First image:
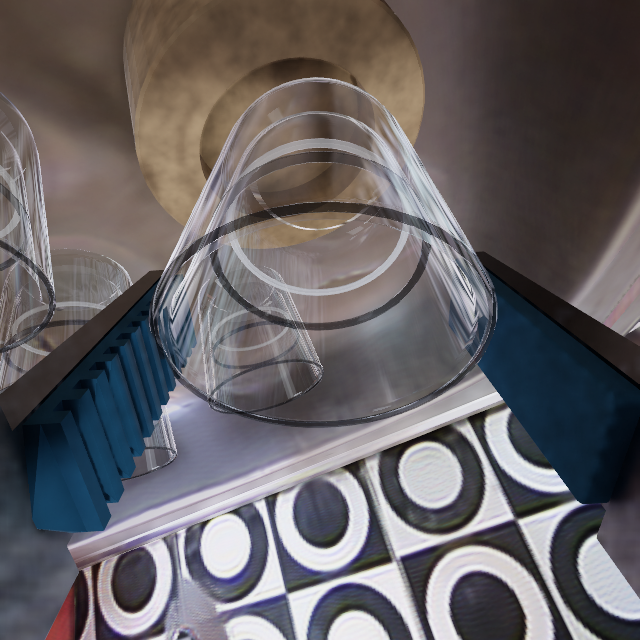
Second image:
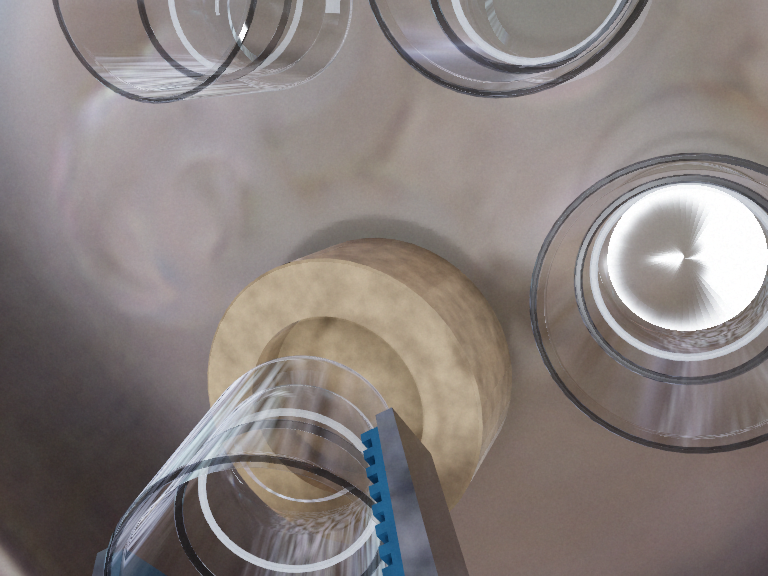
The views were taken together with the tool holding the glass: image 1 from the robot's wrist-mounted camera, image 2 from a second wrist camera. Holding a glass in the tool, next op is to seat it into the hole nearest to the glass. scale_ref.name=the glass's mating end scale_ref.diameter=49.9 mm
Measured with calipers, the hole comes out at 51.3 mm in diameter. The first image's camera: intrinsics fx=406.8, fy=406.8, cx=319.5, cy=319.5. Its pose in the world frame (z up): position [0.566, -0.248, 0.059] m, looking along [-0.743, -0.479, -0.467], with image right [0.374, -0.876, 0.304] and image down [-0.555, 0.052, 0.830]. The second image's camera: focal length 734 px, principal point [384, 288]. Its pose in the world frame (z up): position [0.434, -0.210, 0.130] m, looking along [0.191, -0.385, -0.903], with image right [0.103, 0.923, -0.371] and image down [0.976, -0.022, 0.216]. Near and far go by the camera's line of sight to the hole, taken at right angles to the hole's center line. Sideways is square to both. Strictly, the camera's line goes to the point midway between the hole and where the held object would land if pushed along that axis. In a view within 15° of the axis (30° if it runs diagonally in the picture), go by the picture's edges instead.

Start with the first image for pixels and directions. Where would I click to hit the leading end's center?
[316, 171]

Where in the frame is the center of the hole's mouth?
[291, 152]

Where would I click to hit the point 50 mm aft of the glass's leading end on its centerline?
[322, 306]

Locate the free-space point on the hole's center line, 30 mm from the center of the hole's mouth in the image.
[323, 227]

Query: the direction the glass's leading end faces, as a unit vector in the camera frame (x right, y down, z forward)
[-0.03, -0.75, 0.66]

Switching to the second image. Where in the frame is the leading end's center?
[305, 437]

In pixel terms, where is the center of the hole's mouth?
[333, 407]

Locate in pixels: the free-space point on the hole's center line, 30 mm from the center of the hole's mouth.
[278, 454]

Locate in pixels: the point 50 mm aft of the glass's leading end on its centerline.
[271, 561]

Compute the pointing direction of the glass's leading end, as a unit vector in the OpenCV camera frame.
[0.03, -0.28, 0.96]

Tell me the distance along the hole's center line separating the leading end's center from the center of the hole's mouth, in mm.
12.5 mm

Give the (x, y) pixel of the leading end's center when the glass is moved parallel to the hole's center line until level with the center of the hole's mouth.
[327, 419]

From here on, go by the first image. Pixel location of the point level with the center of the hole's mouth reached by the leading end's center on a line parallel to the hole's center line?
[303, 142]

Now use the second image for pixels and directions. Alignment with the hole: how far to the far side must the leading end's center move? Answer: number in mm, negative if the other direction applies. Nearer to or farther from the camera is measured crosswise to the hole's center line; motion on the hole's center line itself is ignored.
-4.2

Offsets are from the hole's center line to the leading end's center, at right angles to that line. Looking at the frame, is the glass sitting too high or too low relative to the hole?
Too low

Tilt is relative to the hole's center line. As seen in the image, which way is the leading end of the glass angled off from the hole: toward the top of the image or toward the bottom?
top

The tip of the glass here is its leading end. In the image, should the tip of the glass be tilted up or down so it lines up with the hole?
down

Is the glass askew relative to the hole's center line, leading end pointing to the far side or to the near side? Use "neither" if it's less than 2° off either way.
far side
